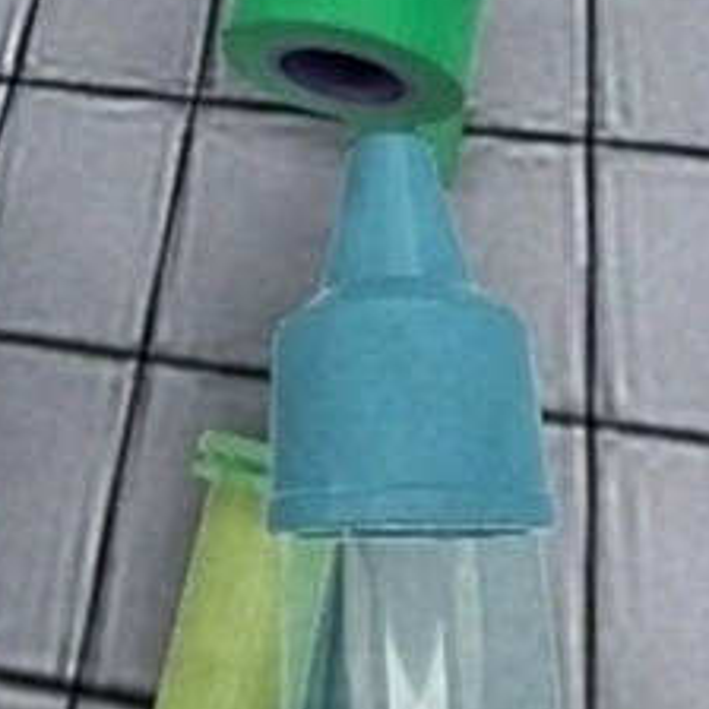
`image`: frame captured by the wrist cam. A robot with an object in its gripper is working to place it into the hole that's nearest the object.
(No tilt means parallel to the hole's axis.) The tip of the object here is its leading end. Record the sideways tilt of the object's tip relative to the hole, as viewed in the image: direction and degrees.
Left, 14°
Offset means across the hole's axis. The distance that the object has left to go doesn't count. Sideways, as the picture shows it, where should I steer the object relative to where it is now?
Further left
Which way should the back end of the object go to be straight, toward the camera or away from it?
Away from the camera, by 3°.
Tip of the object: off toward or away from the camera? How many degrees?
Away, 3°
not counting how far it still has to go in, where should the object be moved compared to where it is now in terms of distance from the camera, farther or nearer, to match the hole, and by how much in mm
farther, 5.2 mm
